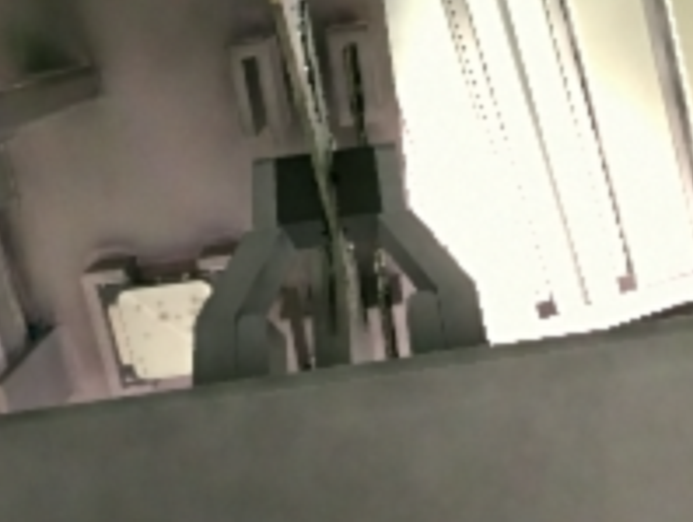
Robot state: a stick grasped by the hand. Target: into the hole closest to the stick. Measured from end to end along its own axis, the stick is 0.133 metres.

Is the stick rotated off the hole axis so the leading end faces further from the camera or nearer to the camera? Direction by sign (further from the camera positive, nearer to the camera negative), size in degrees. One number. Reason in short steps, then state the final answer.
If it were straight, the stick would be seen about 28° from end-on
It's seen about 21° from end-on
Its back end leans 28 - 21 = 7° nearer to the camera, so its leading end points further from the camera
Answer: 7
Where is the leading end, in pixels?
(351, 273)
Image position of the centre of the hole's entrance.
(328, 288)
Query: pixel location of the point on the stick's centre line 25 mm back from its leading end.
(345, 243)
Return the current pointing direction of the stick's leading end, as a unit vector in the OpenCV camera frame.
[0.04, 0.57, 0.82]
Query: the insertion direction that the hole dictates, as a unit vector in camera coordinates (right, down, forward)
[0.09, 0.66, 0.74]
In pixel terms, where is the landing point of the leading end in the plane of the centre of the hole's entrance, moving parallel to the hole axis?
(353, 280)
